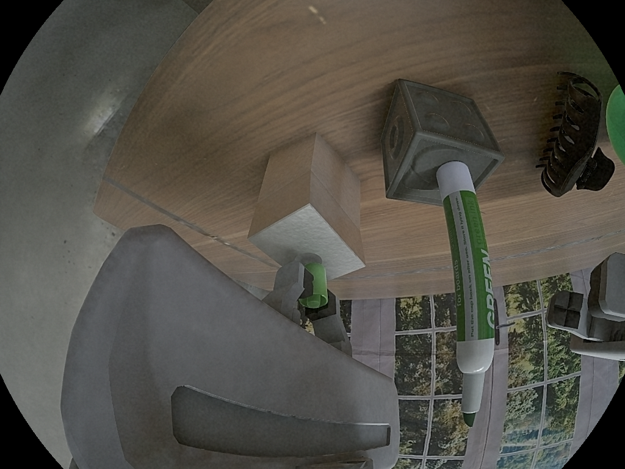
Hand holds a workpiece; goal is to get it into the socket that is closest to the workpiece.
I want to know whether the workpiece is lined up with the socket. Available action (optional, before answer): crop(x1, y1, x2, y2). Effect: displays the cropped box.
crop(250, 230, 350, 330)
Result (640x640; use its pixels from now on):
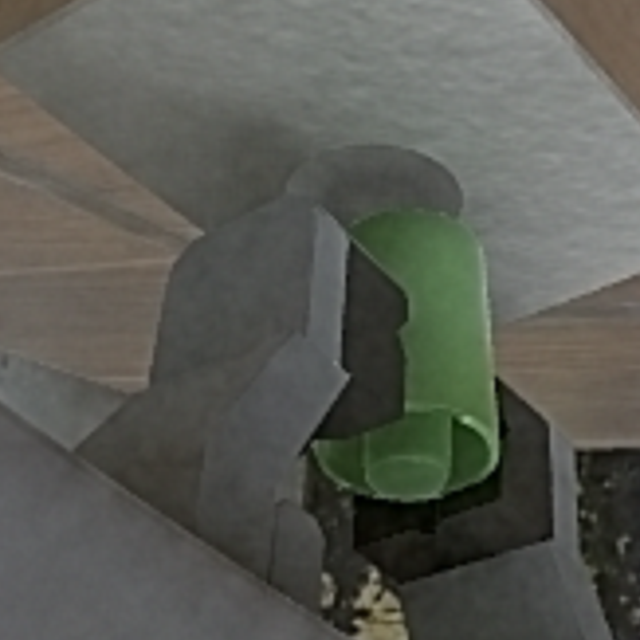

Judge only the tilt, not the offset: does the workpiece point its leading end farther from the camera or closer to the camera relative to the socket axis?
Farther

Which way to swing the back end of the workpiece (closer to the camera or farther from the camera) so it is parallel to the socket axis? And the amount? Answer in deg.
Farther, 4°

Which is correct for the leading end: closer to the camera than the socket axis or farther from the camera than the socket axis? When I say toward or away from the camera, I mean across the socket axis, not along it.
Farther

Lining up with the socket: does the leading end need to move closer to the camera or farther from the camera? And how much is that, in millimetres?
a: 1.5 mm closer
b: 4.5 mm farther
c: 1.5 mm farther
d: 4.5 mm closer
d

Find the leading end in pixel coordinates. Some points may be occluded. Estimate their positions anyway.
(408, 256)

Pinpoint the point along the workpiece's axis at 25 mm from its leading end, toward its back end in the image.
(407, 463)

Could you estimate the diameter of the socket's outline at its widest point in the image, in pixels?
177 px

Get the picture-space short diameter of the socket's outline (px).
108 px

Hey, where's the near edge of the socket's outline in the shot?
(373, 143)

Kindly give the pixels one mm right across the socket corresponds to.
9.8

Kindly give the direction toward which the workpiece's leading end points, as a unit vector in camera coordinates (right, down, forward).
[0.01, -0.67, 0.74]

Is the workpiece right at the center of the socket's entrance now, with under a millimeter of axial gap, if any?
No

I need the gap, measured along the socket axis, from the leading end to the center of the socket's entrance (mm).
3.8 mm

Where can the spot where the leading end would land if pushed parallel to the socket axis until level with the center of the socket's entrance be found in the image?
(408, 227)
